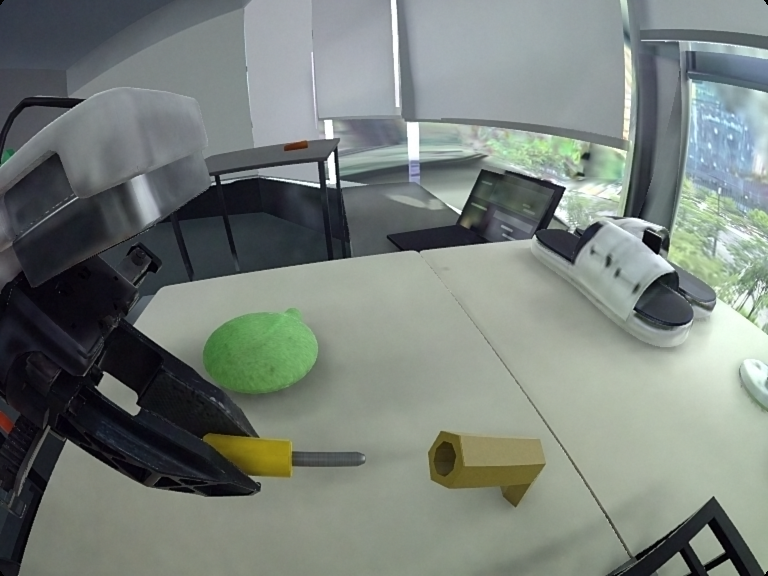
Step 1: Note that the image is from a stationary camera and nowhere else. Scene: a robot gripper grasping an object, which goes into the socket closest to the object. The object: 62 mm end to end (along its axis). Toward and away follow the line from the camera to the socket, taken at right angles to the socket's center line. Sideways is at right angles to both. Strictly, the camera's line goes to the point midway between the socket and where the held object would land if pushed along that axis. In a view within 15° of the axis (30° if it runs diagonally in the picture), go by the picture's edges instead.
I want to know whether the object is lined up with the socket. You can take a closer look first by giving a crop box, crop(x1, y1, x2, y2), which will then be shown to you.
crop(200, 276, 500, 576)
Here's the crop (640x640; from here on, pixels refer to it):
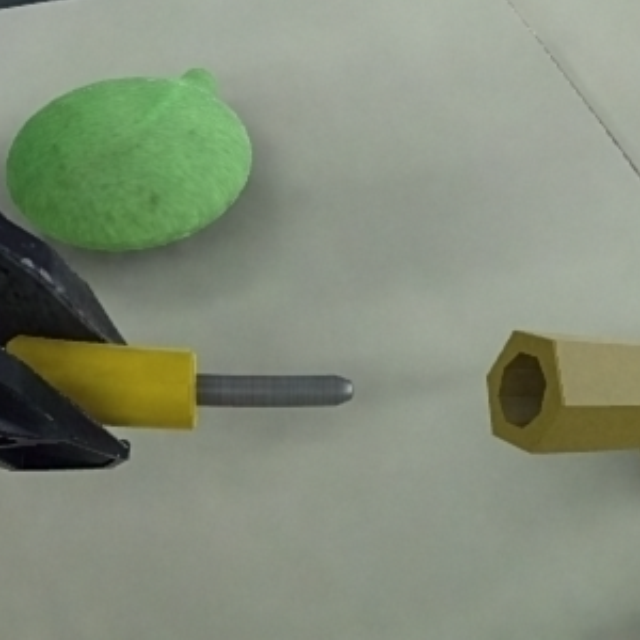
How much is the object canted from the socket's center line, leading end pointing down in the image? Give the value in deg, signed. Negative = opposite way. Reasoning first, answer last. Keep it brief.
Leading end at (351, 389)
50 mm back along its center line: (73, 381)
If it were straight, that would be at (72, 338)
The difference has a component of 44.2 px down in the image
At about 5.62 px/mm, that's 44.2 / 5.62 = 7.9 mm
Its rear end leans asin(7.9 / 50) = 9° that way, so its leading end points up in the image
So: -9
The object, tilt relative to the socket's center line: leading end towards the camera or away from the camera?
towards
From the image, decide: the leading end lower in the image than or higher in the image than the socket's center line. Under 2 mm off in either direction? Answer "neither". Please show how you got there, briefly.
Leading end at (351, 389), socket at (521, 390)
Gap along the axis ≈ 34.9 mm
Pushed straight in, it lands at (509, 402)
Its miss has a component of 12.5 px down in the image
Scale that way ≈ 4.76 px/mm
Offset = 12.5 / 4.76 = 2.6 mm
So: lower
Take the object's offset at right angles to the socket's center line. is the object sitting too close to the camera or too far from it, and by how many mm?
too far from the camera, 3.7 mm
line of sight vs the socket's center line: 54 deg
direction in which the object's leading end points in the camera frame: [0.97, 0.07, 0.23]
